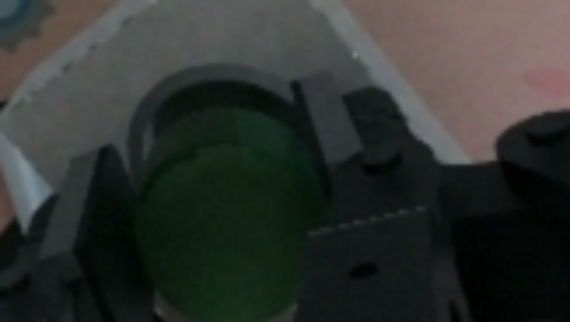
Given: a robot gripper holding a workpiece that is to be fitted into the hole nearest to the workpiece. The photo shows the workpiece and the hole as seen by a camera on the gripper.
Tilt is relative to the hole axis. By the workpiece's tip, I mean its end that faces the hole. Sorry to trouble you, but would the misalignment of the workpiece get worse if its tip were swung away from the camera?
Yes

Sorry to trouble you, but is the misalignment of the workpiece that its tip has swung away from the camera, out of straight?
Yes

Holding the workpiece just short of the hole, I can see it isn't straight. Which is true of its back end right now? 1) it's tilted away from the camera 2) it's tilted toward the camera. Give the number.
2

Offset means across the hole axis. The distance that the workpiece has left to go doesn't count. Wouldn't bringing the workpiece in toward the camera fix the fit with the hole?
Yes

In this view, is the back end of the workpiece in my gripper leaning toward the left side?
No

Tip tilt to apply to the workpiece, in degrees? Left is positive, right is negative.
-4°
